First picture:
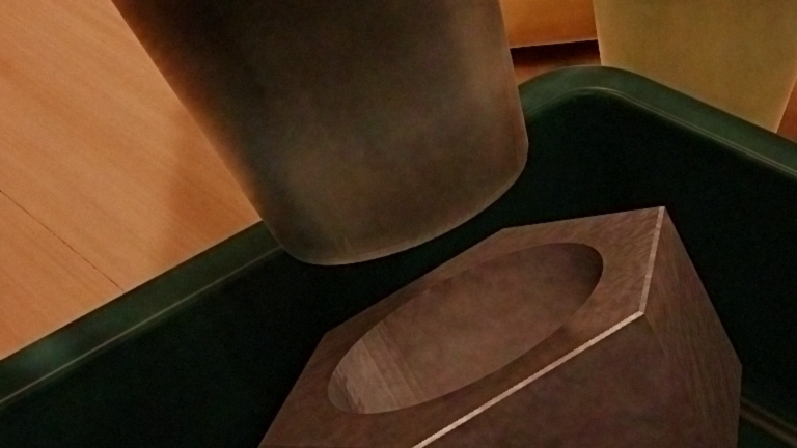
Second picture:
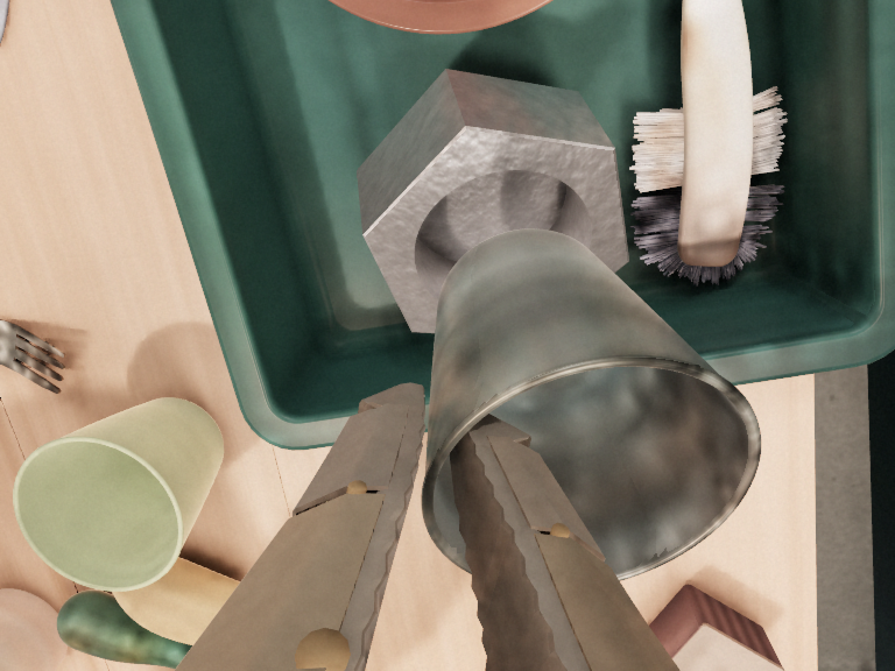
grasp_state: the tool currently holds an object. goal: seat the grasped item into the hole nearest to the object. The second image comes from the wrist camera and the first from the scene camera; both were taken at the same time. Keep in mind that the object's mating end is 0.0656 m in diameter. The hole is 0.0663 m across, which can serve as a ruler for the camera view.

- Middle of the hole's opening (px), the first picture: (462, 323)
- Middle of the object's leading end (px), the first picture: (406, 198)
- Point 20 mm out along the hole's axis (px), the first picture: (420, 245)
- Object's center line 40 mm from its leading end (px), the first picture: (332, 27)
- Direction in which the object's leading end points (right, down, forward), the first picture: [0.37, 0.85, 0.39]
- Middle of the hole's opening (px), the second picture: (503, 249)
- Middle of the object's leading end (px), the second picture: (521, 300)
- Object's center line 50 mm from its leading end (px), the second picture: (558, 403)
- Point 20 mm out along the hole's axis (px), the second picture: (515, 285)
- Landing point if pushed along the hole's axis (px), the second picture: (501, 243)
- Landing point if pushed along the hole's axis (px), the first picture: (472, 322)
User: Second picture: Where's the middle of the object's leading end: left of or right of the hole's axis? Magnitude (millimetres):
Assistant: 0.0 mm
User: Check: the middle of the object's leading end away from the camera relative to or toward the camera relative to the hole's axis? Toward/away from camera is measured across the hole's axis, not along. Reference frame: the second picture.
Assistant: Toward
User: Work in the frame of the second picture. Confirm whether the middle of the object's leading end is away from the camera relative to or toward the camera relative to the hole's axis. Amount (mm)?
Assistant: Toward, 3.1 mm
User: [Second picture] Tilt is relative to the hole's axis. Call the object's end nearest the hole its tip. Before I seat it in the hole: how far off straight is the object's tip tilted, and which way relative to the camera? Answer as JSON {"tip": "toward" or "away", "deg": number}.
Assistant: {"tip": "away", "deg": 9}
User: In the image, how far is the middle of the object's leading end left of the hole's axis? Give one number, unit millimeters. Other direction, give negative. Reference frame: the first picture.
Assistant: -2.0
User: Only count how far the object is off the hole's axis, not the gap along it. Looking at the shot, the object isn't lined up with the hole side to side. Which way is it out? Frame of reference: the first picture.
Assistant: Right
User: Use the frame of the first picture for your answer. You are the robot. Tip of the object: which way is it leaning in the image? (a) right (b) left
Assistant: b
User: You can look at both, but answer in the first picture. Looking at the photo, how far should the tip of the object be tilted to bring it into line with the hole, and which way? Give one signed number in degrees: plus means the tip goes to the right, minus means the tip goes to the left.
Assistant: 5°
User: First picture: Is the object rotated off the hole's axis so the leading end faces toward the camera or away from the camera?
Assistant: Away
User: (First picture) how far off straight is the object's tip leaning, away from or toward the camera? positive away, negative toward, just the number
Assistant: +7°
